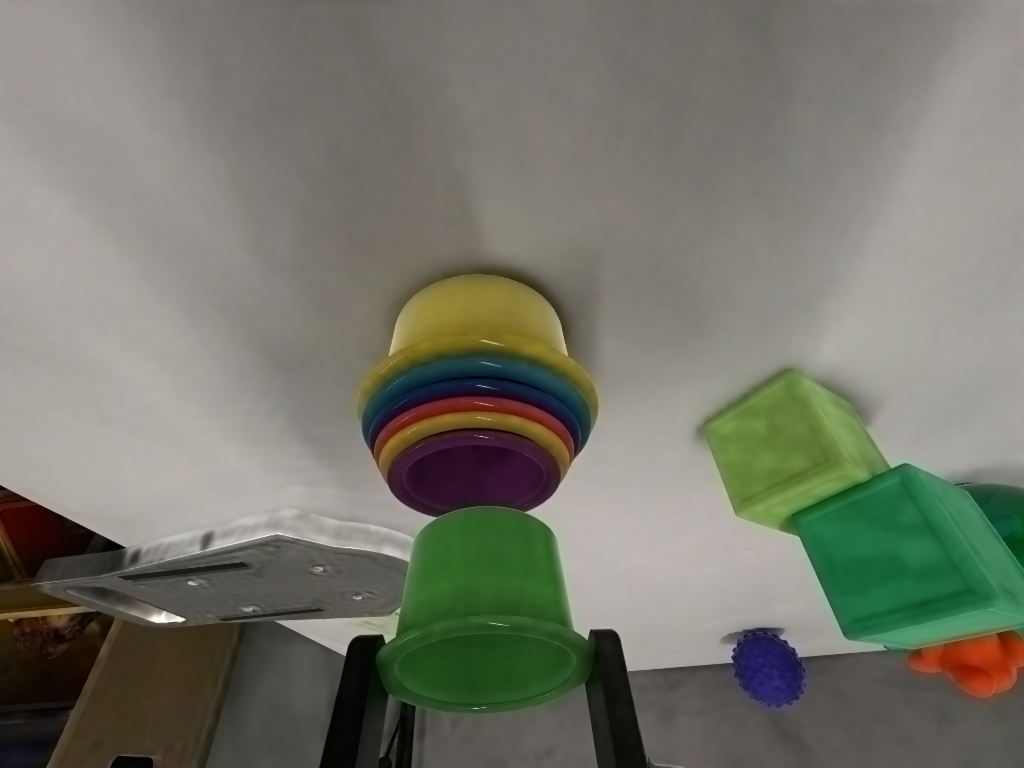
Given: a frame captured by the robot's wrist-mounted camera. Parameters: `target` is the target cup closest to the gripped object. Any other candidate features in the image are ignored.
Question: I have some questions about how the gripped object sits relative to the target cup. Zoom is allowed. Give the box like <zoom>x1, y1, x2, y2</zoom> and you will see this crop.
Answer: <zoom>190, 320, 610, 740</zoom>
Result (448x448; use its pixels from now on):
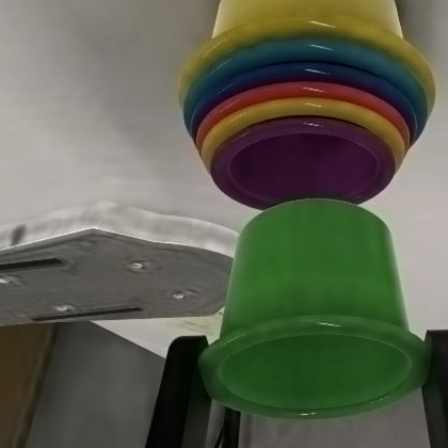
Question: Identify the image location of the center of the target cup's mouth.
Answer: (304, 177)
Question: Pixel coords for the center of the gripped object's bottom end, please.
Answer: (315, 240)
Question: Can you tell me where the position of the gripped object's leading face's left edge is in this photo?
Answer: (240, 242)
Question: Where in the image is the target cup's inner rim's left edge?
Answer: (225, 179)
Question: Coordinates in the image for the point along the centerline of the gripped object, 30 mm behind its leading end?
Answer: (315, 349)
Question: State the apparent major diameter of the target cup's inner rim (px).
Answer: 156 px
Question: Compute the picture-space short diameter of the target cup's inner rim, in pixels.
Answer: 75 px
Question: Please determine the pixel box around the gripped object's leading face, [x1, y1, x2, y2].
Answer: [240, 194, 388, 279]
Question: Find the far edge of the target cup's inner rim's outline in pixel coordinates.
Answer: (304, 211)
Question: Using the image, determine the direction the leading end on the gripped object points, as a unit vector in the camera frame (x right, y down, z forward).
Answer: [-0.05, -0.62, 0.78]
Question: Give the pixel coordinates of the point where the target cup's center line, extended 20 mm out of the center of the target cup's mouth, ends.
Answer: (304, 238)
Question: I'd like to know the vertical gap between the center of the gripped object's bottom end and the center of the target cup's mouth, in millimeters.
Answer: 21.4 mm
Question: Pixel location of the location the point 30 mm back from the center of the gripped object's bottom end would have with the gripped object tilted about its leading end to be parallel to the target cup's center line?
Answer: (316, 357)
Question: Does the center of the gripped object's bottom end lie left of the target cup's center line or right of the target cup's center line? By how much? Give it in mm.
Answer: Right, 3.2 mm
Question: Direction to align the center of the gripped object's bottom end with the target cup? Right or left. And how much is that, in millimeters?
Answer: Left, 3.2 mm
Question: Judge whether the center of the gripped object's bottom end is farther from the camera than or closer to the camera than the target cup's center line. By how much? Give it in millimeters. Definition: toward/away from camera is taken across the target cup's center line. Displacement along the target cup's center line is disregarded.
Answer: Closer, 1.7 mm
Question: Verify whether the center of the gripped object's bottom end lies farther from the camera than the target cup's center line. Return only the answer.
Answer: No
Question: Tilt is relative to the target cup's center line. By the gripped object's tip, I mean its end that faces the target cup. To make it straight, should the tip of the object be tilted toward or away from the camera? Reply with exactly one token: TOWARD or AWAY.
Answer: TOWARD
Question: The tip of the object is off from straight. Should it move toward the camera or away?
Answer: toward
